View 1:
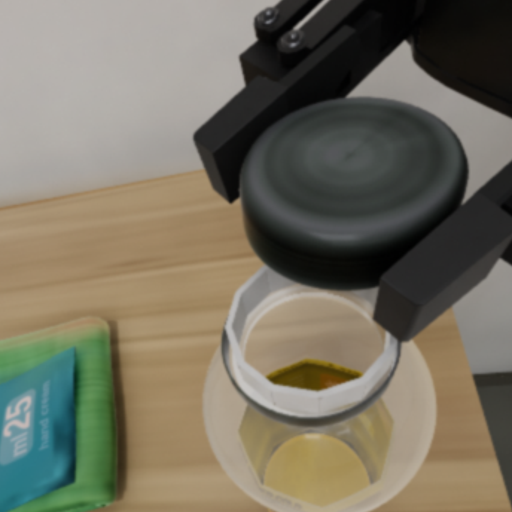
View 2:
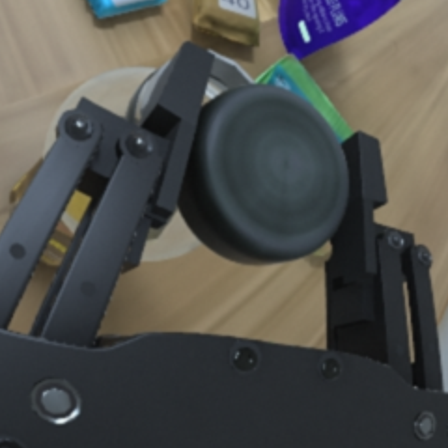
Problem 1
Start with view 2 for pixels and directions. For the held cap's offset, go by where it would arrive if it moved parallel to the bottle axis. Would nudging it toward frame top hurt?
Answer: No
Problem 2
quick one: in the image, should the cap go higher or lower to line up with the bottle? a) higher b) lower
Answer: a
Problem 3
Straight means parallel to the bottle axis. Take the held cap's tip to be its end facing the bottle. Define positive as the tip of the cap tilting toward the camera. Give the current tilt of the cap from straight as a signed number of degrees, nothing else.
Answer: -2
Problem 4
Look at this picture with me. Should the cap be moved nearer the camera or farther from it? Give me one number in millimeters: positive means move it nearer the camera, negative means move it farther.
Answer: -8.3 mm
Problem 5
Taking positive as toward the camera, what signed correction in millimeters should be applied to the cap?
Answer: -8.3 mm
